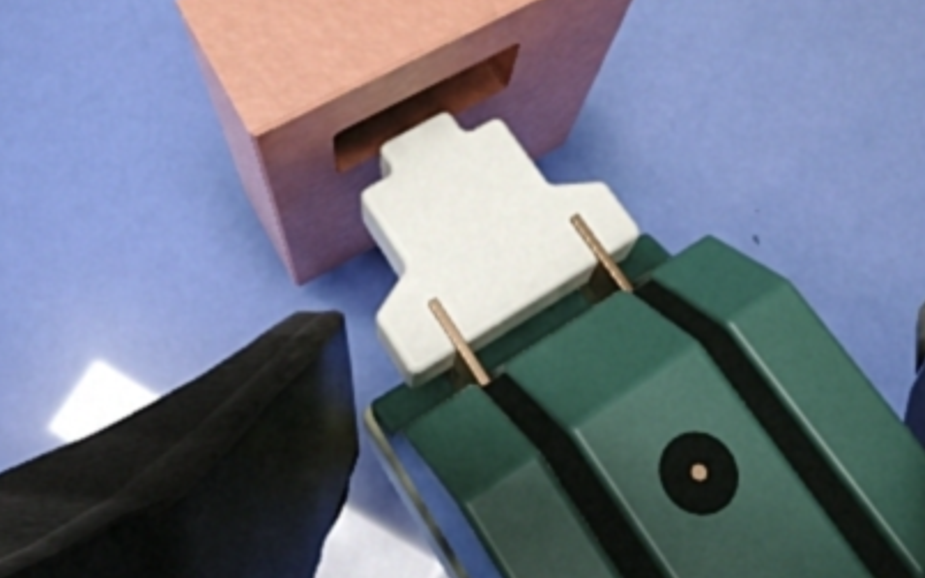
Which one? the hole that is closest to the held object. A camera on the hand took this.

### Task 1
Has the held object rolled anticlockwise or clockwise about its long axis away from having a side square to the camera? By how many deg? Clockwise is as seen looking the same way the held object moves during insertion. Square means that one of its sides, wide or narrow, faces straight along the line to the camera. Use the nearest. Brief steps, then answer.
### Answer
Across its leading end, its midline runs from x=377, y=159 to x=446, y=123
Square to the camera, that would run from x=379, y=163 to x=445, y=118
So it's rolled about 16° clockwise
Final answer: Clockwise, 16 deg

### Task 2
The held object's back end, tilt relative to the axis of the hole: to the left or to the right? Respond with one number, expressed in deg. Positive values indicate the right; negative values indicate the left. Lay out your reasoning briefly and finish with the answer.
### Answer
Leading end at x=412, y=141
50 mm back along its center line: x=652, y=492
If it were straight, that would be at x=631, y=504
The difference has a component of 24.4 px to the right
At about 9.04 px/mm, that's 24.4 / 9.04 = 2.7 mm
Its back end leans asin(2.7 / 50) = 3° that way, so its leading end points to the left
Final answer: +3

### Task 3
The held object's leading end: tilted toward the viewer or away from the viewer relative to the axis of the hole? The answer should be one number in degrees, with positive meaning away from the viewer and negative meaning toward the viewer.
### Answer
+5

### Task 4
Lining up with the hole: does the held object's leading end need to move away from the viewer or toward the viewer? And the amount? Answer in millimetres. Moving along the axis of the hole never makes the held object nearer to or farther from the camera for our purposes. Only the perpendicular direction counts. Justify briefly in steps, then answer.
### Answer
Leading end at x=412, y=141, hole at x=426, y=109
Gap along the axis ≈ 2.5 mm
Pushed straight in, it lands at x=402, y=124
Its miss has a component of 0.7 px away from the viewer
Scale that way ≈ 2.56 px/mm
Offset = 0.7 / 2.56 = 0.3 mm
Final answer: Toward, 0.3 mm

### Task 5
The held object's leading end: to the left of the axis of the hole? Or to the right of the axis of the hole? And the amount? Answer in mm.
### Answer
Left, 3.6 mm

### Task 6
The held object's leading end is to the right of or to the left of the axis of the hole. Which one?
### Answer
Left

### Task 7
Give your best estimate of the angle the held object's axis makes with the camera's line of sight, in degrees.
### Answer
68 deg
